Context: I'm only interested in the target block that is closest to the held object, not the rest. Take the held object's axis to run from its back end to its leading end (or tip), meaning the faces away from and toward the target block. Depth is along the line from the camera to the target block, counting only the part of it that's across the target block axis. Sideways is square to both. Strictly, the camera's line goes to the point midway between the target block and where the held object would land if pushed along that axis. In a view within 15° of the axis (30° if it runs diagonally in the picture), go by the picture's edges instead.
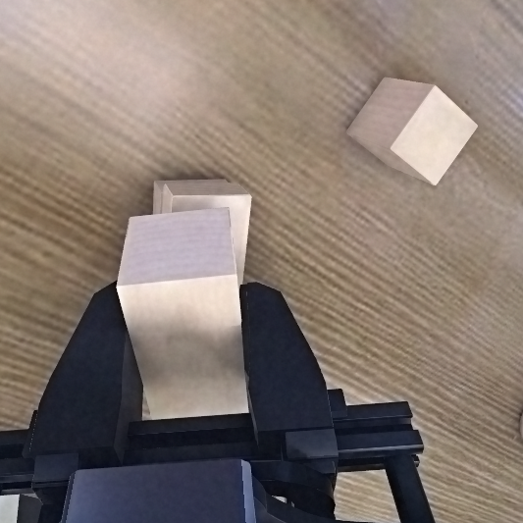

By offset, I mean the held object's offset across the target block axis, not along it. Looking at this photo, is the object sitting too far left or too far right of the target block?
It's sitting too far left.
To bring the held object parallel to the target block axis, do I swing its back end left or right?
right
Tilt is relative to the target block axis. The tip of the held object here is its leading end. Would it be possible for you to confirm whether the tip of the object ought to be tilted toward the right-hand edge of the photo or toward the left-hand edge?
It ought to be tilted toward the left-hand edge.
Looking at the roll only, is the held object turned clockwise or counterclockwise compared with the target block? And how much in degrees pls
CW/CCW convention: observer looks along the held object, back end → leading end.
counterclockwise, 12.9°
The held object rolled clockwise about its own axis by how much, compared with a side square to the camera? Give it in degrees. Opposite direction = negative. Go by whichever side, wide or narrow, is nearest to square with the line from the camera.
-6.7
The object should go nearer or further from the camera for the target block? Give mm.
Further, 6.9 mm.
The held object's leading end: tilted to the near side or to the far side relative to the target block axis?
near side
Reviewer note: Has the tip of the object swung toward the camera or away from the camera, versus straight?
The tip has swung 7.7° toward the camera.
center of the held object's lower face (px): (191, 288)
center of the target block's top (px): (206, 277)
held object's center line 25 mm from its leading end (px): (191, 353)
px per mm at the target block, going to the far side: 2.4
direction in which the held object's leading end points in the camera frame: [-0.03, -0.50, 0.87]
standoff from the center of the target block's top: 12.0 mm
